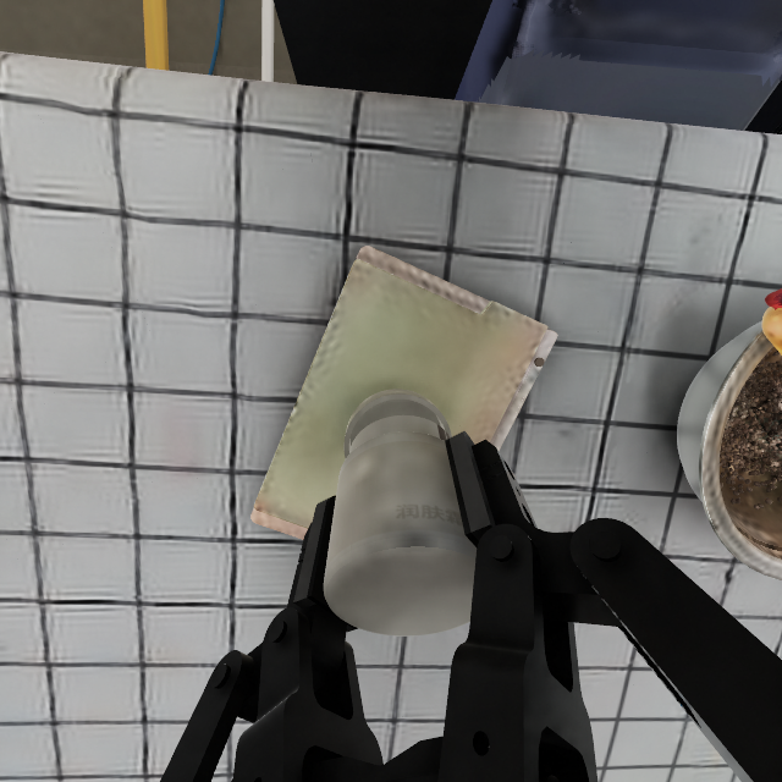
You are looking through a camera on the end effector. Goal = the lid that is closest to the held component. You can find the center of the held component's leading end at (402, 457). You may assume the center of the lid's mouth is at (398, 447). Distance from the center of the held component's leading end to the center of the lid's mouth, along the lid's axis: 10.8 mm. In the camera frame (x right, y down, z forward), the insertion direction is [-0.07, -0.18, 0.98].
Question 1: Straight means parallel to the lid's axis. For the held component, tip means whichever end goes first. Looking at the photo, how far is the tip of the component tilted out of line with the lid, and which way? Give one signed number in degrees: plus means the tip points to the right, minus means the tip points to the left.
8°

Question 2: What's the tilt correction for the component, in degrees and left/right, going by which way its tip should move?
8° left

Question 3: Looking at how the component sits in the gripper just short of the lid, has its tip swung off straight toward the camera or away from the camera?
Its tip has swung 21° toward the camera.

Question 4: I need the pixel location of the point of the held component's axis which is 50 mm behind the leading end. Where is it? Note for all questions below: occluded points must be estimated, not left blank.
(410, 584)

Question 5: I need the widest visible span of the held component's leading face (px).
105 px

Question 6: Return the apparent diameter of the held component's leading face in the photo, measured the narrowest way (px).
77 px

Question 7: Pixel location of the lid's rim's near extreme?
(386, 400)

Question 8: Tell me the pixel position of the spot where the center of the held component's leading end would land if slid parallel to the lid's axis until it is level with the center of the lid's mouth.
(399, 447)

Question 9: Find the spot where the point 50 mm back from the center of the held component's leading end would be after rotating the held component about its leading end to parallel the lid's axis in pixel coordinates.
(421, 529)
